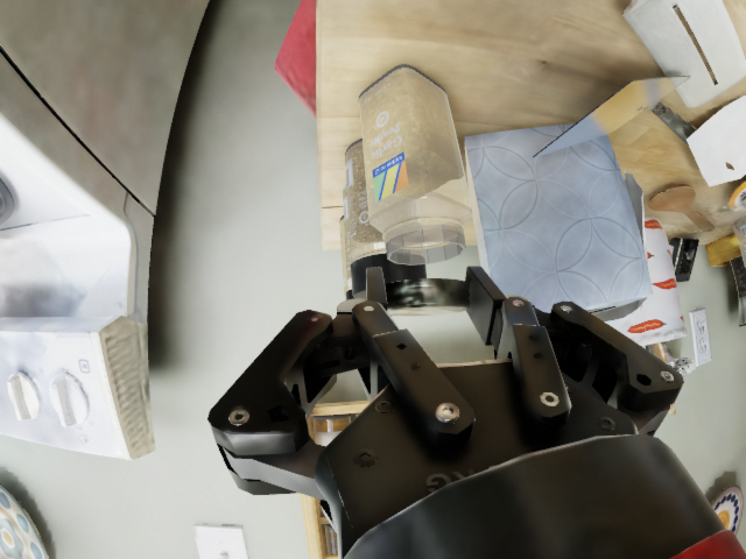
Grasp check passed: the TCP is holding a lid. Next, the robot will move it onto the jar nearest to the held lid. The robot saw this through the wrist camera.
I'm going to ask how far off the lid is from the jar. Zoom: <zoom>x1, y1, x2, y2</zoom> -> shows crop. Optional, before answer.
<zoom>350, 210, 490, 350</zoom>
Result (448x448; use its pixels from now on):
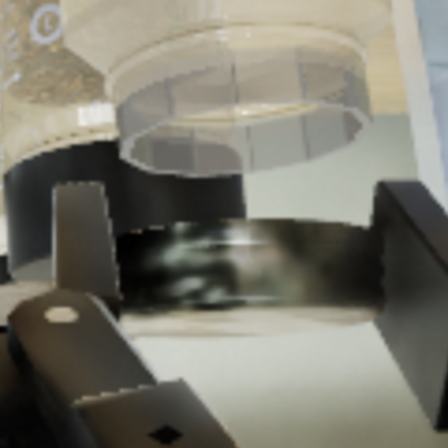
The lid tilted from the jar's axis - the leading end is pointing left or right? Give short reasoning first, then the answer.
Leading end at x=237, y=247
10 mm back along its center line: x=240, y=313
If it were straight, that would be at x=244, y=313
The difference has a component of 4.1 px left
At about 6.78 px/mm, that's 4.1 / 6.78 = 0.6 mm
Its tail end leans asin(0.6 / 10) = 3° that way, so its leading end points right
Answer: Right
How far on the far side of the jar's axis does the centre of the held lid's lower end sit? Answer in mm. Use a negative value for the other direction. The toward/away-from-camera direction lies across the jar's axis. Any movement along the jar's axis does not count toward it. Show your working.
Leading end at x=237, y=247, jar at x=245, y=141
Gap along the axis ≈ 15.4 mm
Pushed straight on, it lands at x=225, y=148
Its miss has a component of 5.0 px away from the camera
Scale that way ≈ 1.82 px/mm
Offset = 5.0 / 1.82 = 2.7 mm
Answer: 2.7
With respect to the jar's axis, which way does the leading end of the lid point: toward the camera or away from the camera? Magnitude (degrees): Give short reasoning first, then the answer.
If it were straight, the lid would be seen about 79° from end-on
It's seen about 80° from end-on
Its tail end leans 80 - 79 = 1° away from the camera, so its leading end points toward the camera
Answer: Toward, 1°
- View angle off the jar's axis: 74°
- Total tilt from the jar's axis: 4°
